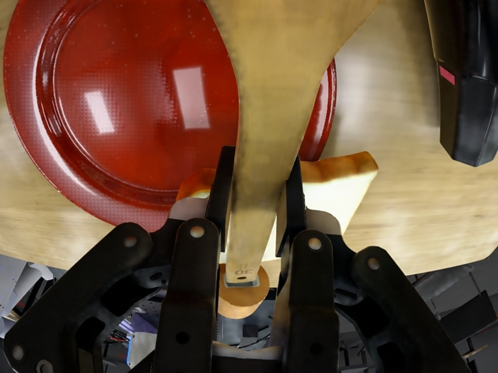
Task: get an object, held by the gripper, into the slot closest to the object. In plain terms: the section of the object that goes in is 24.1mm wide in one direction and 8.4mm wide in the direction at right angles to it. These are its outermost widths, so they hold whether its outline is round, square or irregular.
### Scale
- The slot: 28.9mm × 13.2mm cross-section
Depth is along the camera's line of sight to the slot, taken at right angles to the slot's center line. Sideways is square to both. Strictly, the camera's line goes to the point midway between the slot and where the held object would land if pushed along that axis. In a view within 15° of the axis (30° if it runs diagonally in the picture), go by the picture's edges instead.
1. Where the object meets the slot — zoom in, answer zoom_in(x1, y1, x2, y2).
zoom_in(180, 200, 310, 330)
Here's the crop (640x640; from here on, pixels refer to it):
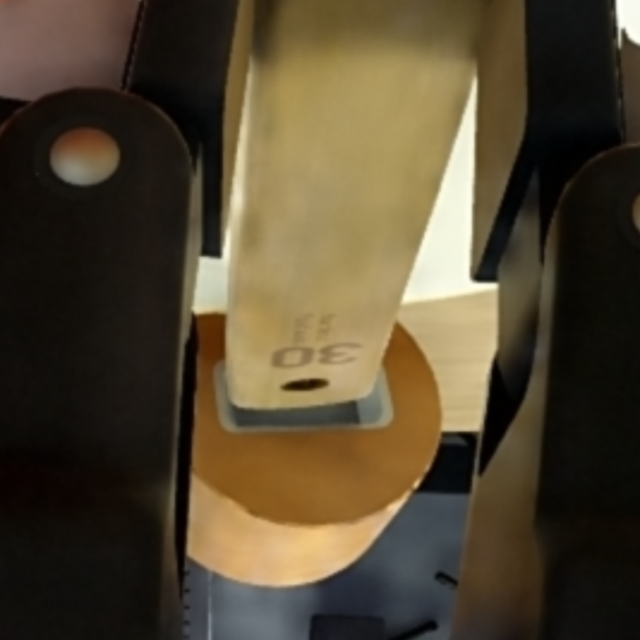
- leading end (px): (298, 387)
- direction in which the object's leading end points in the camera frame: [-0.08, 0.60, 0.80]
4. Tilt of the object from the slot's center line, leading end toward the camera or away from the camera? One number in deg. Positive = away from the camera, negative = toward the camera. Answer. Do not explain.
15
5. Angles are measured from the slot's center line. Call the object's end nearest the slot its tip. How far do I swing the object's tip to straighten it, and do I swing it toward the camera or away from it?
15°, toward the camera
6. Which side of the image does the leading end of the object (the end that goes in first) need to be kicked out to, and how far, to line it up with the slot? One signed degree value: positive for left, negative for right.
5°
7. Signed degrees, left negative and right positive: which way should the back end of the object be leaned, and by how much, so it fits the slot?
+5°
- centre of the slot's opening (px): (304, 394)
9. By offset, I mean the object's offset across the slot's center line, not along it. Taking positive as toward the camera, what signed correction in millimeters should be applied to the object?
-7.5 mm
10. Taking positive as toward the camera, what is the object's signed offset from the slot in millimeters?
+7.5 mm
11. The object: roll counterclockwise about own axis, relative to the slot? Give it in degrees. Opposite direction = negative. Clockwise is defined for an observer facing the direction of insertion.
-1
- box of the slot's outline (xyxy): [222, 361, 385, 428]
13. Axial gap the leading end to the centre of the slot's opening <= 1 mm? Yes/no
no
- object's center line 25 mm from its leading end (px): (306, 342)
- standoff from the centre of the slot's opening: 13.8 mm
